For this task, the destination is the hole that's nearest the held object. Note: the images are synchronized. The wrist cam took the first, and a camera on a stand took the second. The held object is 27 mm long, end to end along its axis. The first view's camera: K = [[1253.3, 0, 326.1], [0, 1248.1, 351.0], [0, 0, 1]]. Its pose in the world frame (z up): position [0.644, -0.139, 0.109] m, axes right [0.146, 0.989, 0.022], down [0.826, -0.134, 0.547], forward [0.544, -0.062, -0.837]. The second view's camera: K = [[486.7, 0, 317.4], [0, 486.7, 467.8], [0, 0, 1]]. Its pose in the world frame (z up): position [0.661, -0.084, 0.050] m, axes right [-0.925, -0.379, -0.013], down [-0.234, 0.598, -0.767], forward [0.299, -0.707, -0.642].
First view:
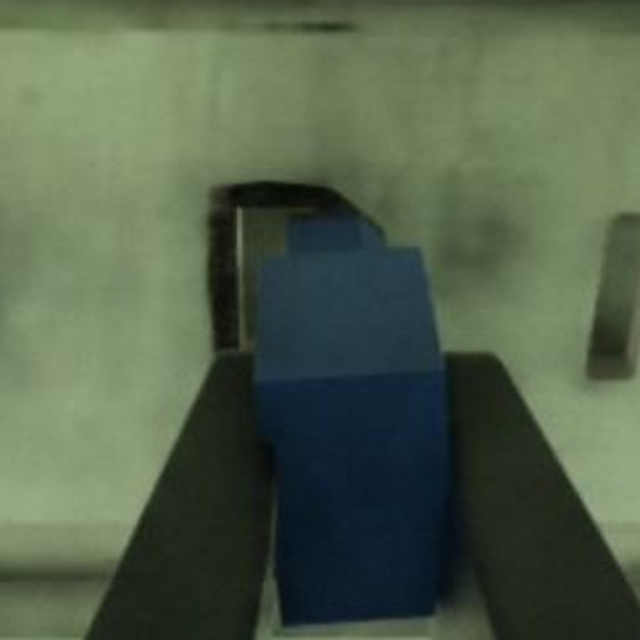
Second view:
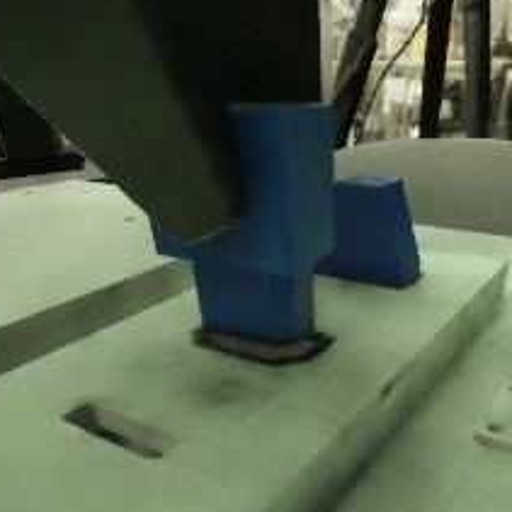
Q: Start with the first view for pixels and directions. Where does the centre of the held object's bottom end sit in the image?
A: x=340, y=298
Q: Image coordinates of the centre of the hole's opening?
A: x=295, y=302
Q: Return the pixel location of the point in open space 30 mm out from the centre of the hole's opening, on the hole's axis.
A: x=295, y=533
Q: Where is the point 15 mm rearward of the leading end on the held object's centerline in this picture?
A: x=349, y=403
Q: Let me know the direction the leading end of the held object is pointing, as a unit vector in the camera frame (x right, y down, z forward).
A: [-0.03, -0.55, 0.84]
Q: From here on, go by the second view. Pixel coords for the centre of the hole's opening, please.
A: x=257, y=338
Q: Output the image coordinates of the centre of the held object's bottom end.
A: x=254, y=328
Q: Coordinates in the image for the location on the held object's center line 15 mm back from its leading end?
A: x=241, y=218
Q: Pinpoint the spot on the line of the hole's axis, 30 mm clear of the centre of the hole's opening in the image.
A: x=234, y=108
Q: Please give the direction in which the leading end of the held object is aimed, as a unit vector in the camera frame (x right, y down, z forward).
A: [0.02, 0.76, 0.65]
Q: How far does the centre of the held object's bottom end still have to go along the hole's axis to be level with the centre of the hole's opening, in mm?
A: 3.8 mm
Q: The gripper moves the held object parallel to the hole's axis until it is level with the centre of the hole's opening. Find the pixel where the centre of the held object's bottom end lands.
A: x=256, y=351
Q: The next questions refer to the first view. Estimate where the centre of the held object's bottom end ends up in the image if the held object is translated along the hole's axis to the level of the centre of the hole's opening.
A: x=339, y=276
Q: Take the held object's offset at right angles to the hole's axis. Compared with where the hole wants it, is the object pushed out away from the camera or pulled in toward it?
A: Pulled in
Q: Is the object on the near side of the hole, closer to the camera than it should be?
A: Yes
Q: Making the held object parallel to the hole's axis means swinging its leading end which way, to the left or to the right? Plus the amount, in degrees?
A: 1° right
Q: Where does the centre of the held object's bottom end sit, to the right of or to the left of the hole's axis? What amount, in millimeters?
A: 3.9 mm right
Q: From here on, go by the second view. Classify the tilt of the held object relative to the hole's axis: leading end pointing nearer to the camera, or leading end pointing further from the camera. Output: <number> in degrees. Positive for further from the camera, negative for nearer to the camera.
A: 0
